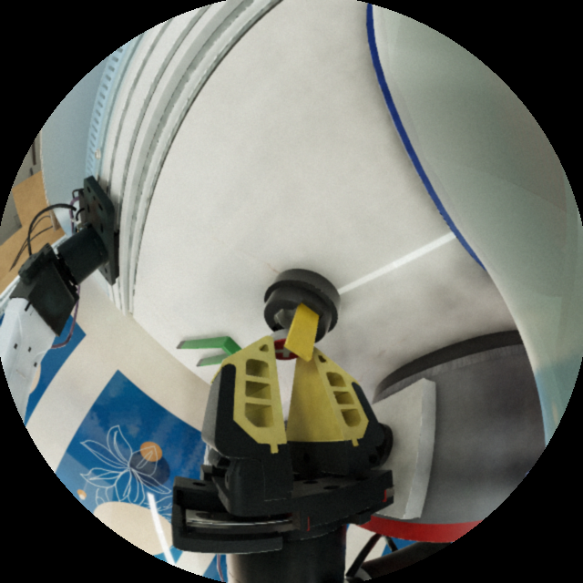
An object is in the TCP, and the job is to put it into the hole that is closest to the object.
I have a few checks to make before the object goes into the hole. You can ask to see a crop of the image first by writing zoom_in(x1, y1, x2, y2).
zoom_in(240, 280, 340, 380)
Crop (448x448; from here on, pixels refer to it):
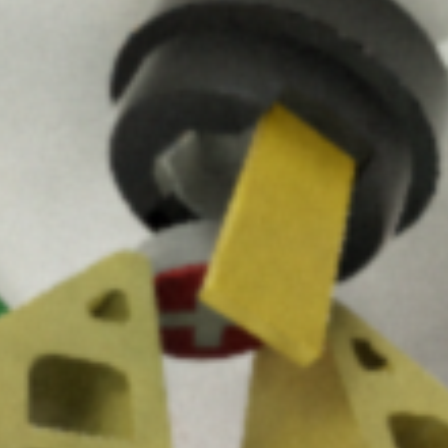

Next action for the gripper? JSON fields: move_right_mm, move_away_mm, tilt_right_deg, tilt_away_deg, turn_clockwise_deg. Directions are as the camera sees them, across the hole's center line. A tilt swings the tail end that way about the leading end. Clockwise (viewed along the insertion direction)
{"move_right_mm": -0.2, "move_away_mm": -0.4, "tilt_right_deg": -24, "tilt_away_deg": 8, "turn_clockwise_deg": 0}

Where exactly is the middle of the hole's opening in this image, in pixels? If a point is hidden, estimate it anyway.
(233,207)

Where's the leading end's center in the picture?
(205,270)

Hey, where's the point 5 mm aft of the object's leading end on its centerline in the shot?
(208,300)

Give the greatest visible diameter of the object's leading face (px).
162

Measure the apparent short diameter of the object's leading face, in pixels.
95

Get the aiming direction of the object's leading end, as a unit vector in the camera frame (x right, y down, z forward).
[-0.09, -0.64, 0.76]

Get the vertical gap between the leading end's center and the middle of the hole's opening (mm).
11.4
